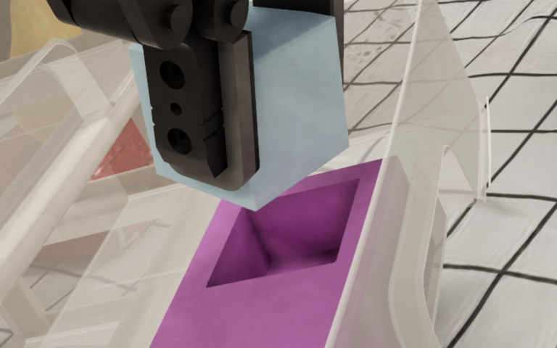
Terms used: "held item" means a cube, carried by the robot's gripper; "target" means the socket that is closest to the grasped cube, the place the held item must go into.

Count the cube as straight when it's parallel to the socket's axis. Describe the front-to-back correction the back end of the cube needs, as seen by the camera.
Leaning away from the camera
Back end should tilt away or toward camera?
away
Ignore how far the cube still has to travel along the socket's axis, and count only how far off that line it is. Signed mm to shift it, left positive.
1 mm
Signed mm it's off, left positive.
-1 mm
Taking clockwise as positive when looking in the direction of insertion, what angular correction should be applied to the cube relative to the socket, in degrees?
-28°
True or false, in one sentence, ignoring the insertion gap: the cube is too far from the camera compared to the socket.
False, it is not too far from the camera.
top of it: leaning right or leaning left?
right
